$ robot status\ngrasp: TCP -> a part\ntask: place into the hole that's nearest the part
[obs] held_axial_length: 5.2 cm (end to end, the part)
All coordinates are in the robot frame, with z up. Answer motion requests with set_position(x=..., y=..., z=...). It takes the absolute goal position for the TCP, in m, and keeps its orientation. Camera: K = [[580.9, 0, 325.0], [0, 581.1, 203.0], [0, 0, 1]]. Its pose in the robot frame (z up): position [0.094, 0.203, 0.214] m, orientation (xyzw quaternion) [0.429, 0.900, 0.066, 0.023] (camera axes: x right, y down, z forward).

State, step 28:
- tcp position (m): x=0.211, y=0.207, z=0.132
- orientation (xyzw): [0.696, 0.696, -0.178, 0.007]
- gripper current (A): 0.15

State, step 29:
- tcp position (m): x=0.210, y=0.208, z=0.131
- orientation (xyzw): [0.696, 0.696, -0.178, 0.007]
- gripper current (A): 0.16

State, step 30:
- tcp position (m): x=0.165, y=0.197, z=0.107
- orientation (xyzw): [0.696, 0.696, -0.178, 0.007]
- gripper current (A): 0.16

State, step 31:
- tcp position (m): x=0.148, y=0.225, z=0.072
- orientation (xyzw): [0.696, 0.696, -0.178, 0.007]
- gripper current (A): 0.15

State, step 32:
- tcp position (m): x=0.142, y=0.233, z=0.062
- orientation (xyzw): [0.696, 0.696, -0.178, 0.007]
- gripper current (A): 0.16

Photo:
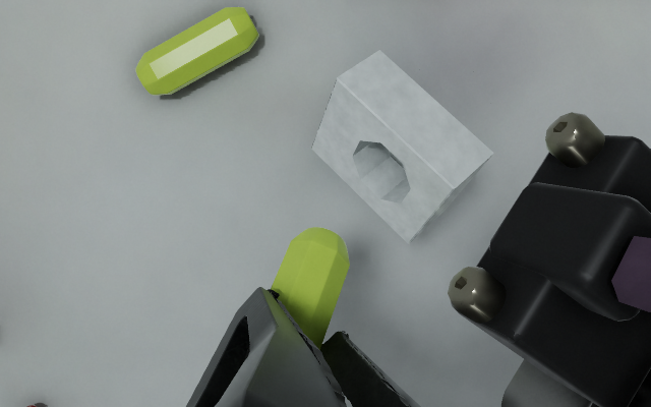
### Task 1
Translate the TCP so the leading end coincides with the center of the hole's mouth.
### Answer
set_position(x=0.116, y=0.236, z=0.043)
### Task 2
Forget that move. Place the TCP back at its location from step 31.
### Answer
set_position(x=0.148, y=0.225, z=0.072)
